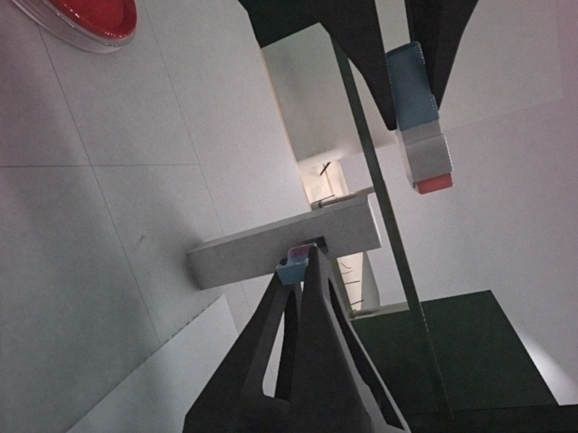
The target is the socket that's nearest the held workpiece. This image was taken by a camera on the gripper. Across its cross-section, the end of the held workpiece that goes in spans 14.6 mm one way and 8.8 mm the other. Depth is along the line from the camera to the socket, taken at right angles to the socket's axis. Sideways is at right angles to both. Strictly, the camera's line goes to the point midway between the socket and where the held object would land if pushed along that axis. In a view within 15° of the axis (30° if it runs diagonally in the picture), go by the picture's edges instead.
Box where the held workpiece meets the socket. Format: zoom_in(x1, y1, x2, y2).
zoom_in(250, 210, 350, 310)
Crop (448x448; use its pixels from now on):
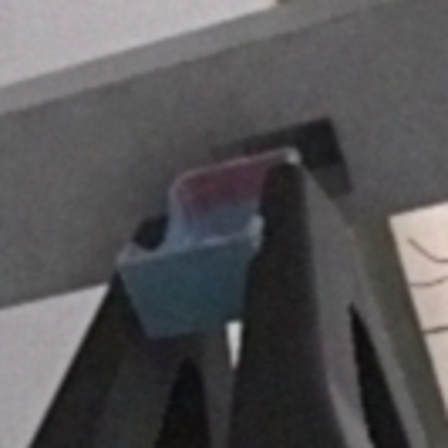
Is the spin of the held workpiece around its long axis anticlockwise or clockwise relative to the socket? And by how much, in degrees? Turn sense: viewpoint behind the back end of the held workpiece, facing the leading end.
0°
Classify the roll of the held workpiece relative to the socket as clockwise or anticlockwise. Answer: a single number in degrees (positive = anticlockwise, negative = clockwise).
0
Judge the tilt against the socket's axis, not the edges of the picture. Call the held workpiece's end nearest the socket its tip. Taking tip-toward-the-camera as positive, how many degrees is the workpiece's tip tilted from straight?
5 degrees
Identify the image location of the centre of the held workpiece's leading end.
(250, 194)
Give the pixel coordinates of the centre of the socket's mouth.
(281, 169)
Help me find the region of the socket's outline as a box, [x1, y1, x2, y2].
[208, 115, 355, 222]
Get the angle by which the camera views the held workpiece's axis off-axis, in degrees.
28
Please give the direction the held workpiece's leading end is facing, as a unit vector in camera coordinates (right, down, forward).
[0.28, -0.30, 0.91]
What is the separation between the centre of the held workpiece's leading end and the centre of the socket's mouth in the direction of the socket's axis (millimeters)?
11
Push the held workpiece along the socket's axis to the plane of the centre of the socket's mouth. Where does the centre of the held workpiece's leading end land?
(268, 163)
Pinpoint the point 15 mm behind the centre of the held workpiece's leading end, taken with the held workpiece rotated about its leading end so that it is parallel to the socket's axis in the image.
(222, 243)
